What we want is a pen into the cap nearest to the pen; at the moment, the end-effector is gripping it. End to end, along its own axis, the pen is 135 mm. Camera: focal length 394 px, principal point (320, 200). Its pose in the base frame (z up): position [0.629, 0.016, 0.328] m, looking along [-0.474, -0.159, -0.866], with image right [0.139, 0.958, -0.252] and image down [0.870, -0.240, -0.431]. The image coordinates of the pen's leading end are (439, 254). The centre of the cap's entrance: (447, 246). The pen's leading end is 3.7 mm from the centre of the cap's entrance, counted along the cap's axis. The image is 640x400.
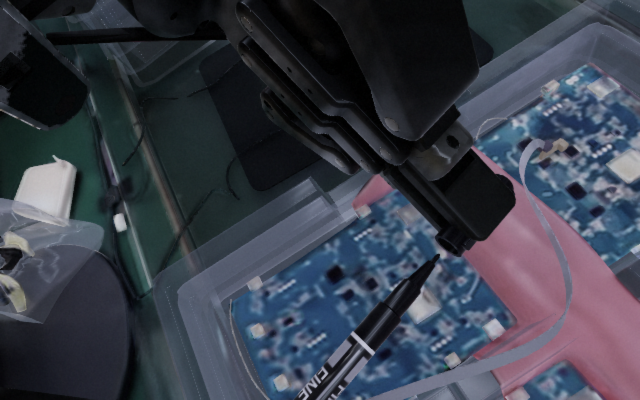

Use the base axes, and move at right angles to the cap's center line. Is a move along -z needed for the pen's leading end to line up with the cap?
no

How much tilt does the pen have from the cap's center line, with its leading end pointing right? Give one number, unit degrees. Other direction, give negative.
-0.7

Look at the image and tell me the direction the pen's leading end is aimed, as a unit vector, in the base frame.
[-0.60, 0.80, -0.02]

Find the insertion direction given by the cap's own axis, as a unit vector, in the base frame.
[-0.60, 0.80, -0.03]

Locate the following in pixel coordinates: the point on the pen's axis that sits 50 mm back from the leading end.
(343, 365)

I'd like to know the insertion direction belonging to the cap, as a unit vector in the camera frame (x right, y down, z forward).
[0.69, -0.70, 0.18]

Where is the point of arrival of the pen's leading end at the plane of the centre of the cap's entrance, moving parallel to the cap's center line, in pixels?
(446, 246)

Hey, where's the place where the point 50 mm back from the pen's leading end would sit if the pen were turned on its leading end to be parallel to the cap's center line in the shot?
(342, 363)
